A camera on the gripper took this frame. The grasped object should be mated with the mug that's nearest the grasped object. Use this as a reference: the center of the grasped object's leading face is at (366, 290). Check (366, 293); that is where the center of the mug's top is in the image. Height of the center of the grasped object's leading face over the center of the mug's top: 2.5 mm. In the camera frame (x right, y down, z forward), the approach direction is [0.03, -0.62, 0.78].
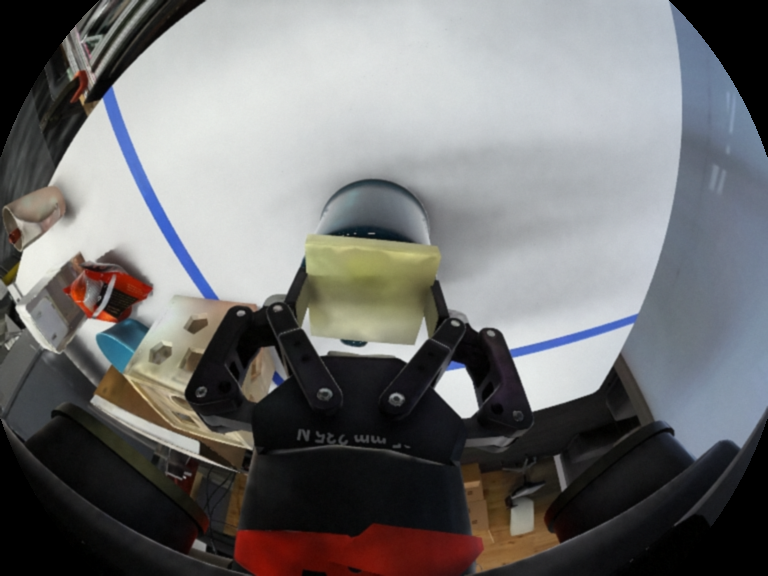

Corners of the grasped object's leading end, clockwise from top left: (307, 231), (437, 246), (412, 335), (312, 325)
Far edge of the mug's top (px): (361, 338)
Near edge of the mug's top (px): (373, 231)
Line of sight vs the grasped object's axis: 39°
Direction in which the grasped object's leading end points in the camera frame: [0.02, -0.62, 0.78]
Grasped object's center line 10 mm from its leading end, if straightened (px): (365, 300)
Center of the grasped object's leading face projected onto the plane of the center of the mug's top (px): (366, 288)
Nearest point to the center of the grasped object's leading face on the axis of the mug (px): (365, 295)
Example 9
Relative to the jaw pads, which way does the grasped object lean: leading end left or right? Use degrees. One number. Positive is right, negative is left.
1
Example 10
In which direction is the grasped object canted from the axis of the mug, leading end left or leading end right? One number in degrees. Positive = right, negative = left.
0
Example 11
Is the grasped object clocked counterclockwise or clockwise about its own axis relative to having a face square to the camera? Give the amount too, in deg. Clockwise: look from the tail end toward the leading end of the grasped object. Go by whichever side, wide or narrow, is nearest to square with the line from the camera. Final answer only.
0°
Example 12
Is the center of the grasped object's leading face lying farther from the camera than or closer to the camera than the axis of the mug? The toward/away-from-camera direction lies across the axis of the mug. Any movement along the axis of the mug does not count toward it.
Closer
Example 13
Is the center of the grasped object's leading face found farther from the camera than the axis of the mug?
No
